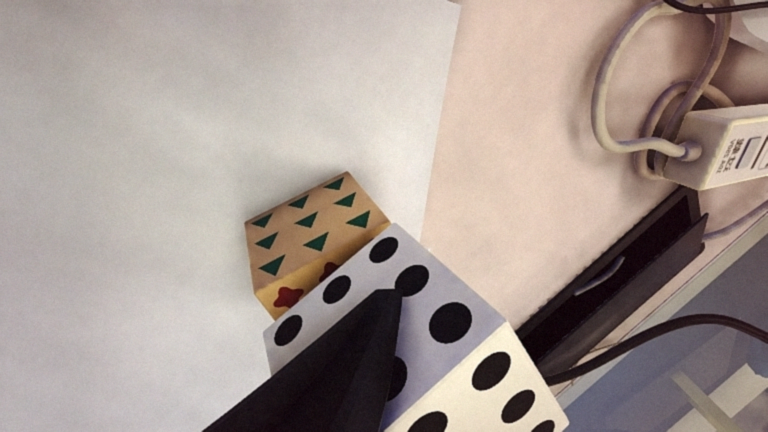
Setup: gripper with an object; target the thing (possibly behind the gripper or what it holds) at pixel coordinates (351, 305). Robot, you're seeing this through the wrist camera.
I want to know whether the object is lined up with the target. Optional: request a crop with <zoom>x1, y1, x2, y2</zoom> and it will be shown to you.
<zoom>130, 12, 550, 432</zoom>
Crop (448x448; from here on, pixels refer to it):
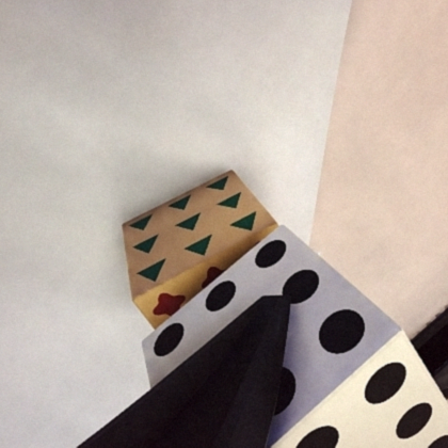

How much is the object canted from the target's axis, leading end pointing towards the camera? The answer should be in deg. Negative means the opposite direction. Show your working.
If it were straight, the object would be seen about 47° from end-on
It's seen about 43° from end-on
Its rear end leans 47 - 43 = 4° towards the camera, so its leading end points away from the camera
So: -4

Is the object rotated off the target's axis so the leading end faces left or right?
Left

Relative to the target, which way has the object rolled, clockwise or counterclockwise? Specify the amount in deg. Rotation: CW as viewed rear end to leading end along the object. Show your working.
Across its leading end, its midline runs from (195, 383) to (320, 275)
Matched to the target, that would run from (186, 374) to (326, 286)
So it's rolled about 12° counterclockwise
So: Counterclockwise, 12°

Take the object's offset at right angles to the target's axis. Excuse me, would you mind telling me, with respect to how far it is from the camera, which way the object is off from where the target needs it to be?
Too near the camera

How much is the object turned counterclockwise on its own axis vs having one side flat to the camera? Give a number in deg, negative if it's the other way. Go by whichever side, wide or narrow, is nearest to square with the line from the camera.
9

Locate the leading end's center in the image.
(259, 328)

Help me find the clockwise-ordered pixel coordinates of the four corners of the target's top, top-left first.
(130, 300), (278, 222), (317, 321), (200, 390)

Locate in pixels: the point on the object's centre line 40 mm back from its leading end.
(315, 417)

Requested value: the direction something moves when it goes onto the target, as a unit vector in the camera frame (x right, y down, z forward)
[-0.37, -0.44, 0.82]

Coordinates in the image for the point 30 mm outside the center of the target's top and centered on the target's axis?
(263, 371)

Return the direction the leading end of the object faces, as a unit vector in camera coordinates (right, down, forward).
[-0.40, -0.36, 0.84]

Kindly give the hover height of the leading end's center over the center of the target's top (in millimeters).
16.6 mm

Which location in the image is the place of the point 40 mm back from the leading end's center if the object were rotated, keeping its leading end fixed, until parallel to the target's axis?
(310, 428)

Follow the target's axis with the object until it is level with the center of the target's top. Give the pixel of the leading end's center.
(244, 299)
